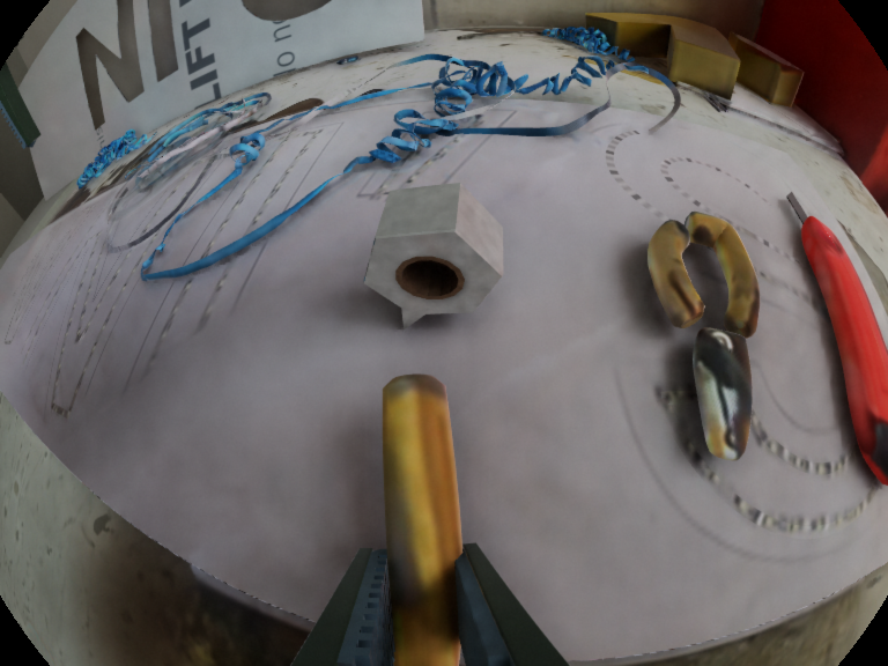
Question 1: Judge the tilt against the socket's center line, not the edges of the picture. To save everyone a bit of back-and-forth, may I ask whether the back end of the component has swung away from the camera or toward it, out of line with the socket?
Away
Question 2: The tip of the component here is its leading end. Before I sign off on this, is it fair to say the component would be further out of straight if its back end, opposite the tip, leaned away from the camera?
Yes
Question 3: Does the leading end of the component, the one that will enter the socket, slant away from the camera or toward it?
toward
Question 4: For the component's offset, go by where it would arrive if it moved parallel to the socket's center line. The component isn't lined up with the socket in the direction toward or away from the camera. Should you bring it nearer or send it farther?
Farther
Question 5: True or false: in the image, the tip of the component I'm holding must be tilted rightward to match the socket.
True
